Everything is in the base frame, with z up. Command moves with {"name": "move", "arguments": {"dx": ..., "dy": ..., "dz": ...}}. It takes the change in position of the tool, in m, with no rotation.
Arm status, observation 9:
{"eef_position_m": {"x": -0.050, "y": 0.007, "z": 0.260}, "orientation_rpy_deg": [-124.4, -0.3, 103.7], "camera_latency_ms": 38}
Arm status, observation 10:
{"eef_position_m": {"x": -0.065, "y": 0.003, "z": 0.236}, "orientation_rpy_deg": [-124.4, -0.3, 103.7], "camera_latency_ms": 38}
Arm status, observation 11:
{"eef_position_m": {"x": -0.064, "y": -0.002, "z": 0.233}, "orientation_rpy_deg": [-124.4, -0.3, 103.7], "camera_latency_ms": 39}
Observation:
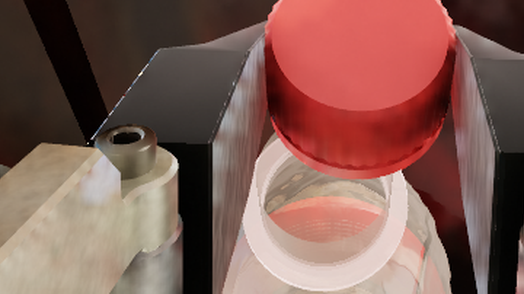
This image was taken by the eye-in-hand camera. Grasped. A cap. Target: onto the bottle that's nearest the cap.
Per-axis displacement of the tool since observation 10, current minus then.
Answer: {"x": 0.001, "y": -0.005, "z": -0.003}
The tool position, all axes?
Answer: {"x": -0.064, "y": -0.002, "z": 0.233}
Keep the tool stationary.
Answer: {"name": "move", "arguments": {"dx": 0.000, "dy": 0.000, "dz": 0.000}}
